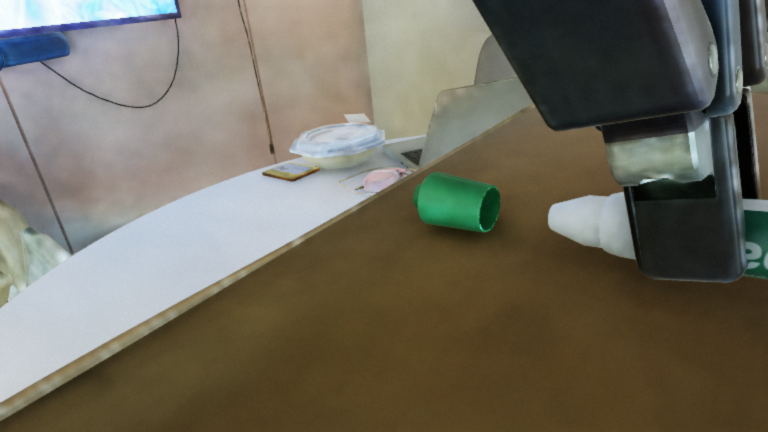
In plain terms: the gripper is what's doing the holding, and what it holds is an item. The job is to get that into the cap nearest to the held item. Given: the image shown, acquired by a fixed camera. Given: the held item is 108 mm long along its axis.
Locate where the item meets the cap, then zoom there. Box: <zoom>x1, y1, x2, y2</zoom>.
<zoom>430, 110, 640, 320</zoom>
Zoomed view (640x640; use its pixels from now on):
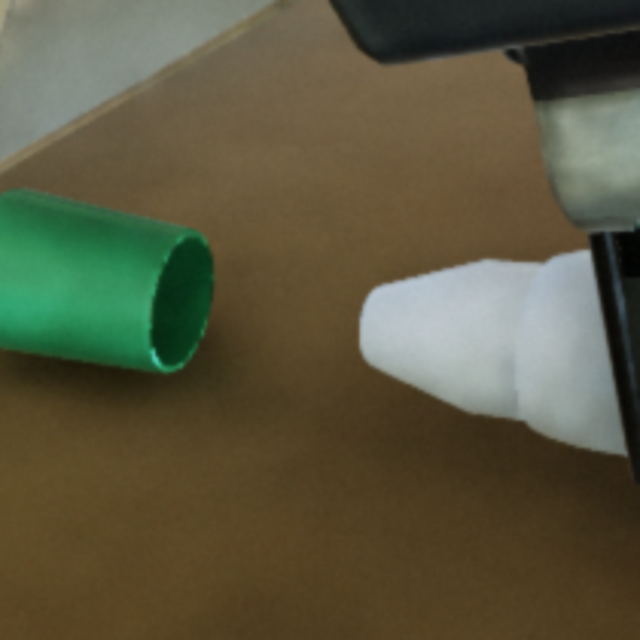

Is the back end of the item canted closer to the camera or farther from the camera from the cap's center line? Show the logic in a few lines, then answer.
If it were straight, the item would be seen about 73° from end-on
It's seen about 64° from end-on
Its back end leans 73 - 64 = 9° closer to the camera, so its leading end points farther from the camera
=> closer

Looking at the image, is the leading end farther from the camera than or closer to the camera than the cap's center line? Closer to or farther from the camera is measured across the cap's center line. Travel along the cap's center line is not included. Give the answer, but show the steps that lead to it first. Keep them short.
Leading end at (379, 325), cap at (182, 302)
Gap along the axis ≈ 22.6 mm
Pushed straight in, it lands at (171, 286)
Its miss has a component of 14.0 px closer to the camera
Scale that way ≈ 3.91 px/mm
Offset = 14.0 / 3.91 = 3.6 mm
=> closer

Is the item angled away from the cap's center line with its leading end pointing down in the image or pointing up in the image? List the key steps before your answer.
Leading end at (379, 325)
10 mm back along its center line: (480, 336)
If it were straight, that would be at (484, 345)
The difference has a component of 8.2 px up in the image
At about 10.64 px/mm, that's 8.2 / 10.64 = 0.8 mm
Its back end leans asin(0.8 / 10) = 5° that way, so its leading end points down in the image
=> down

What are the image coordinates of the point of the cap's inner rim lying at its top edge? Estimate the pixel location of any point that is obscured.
(195, 236)

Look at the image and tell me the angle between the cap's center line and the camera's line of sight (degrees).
66 deg

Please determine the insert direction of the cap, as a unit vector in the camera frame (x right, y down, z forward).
[-0.78, -0.19, 0.59]

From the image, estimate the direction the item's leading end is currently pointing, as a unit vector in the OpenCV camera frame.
[-0.69, -0.10, 0.71]

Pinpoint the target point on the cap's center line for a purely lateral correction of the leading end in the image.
(386, 342)
